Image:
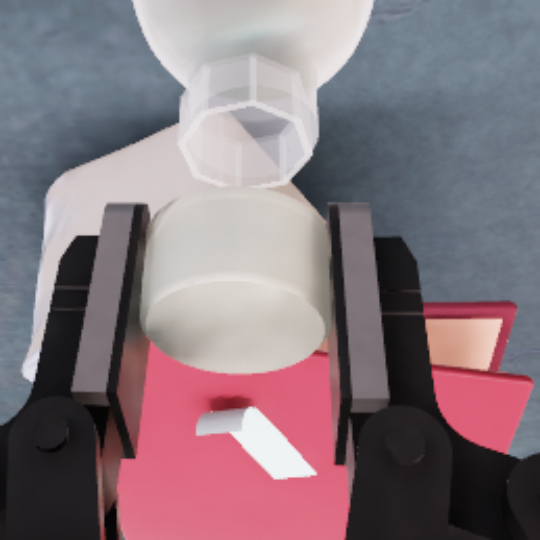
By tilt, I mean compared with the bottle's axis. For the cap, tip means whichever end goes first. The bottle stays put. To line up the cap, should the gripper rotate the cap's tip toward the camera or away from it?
Rotate the tip 2° away from the camera.
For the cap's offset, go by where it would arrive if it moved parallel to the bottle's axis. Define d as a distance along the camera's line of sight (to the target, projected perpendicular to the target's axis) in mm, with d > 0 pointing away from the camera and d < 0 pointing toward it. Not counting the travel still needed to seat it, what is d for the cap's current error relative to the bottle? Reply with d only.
-3
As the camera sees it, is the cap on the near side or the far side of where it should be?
the near side
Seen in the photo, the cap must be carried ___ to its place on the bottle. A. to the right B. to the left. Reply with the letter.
A
